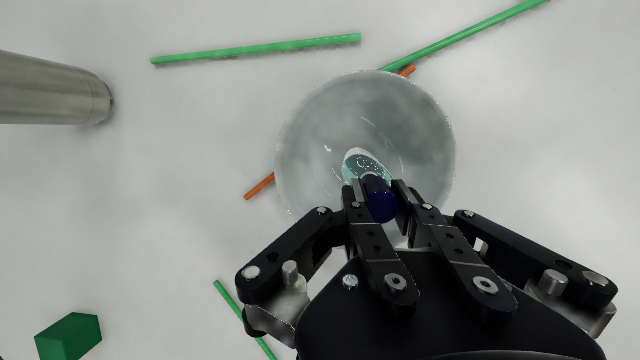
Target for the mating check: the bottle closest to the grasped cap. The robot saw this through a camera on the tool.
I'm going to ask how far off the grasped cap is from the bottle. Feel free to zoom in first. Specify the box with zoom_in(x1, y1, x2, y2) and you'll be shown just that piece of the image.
zoom_in(320, 150, 420, 250)
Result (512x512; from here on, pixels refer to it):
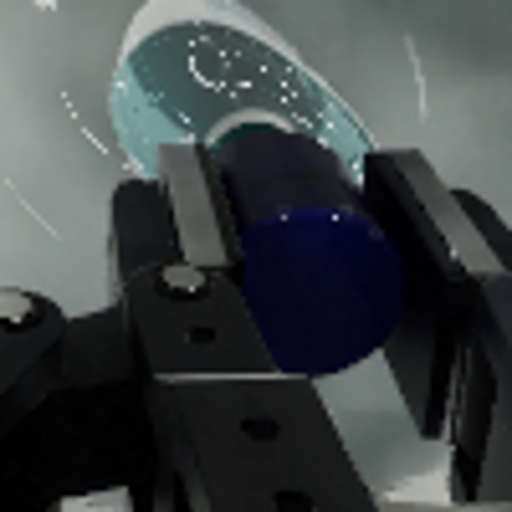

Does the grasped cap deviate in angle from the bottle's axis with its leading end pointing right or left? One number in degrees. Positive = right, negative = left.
-6

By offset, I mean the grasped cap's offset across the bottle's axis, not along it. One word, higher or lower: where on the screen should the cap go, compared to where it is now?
higher

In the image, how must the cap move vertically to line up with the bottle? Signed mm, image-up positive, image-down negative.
+4.1 mm

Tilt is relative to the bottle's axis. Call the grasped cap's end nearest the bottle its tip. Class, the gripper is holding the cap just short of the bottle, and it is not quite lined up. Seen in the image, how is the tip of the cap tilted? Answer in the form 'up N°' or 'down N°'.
up 12°

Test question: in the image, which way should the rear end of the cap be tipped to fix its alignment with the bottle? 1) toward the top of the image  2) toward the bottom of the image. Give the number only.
1
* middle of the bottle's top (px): (252, 158)
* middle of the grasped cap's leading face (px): (270, 205)
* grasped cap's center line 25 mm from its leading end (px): (306, 293)
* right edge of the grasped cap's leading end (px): (354, 204)
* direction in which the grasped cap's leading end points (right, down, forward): [0.03, -0.40, 0.92]

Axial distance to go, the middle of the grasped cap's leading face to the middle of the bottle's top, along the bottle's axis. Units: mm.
Can't tell exactly when looking along the axis: about 8 to 28 mm. A look from the side would help.
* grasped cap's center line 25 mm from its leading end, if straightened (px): (288, 253)
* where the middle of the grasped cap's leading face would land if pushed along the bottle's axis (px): (262, 184)
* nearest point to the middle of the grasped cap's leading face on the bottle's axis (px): (259, 177)
